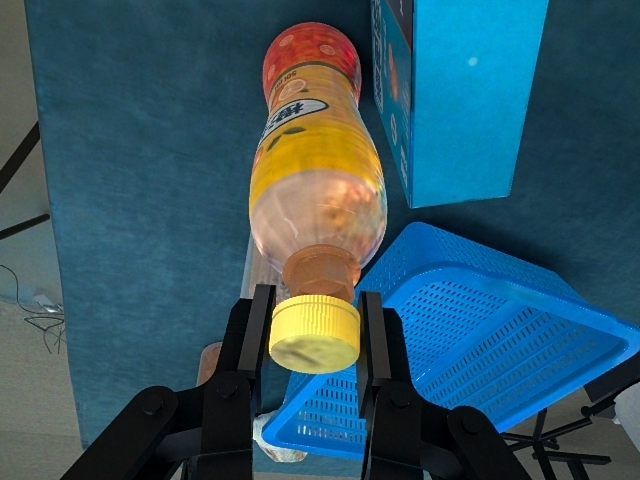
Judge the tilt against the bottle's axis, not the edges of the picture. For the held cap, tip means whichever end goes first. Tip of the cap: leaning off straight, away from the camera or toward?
Toward
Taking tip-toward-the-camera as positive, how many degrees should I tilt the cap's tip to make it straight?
-6 degrees
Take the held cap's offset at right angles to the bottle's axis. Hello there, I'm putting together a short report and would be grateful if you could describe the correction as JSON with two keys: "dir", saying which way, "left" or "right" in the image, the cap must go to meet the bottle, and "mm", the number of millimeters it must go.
{"dir": "right", "mm": 3}
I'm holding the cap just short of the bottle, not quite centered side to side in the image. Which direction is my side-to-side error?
Leftward.
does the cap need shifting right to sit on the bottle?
yes
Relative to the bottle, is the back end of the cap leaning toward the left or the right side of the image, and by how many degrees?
Toward the left side, 5 degrees
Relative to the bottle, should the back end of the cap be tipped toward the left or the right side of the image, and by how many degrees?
Toward the right side, 5 degrees
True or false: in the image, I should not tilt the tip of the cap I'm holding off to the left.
False
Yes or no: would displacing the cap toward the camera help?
No
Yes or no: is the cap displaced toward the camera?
Yes
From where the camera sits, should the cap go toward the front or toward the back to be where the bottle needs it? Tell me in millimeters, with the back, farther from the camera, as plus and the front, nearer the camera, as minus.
+9 mm
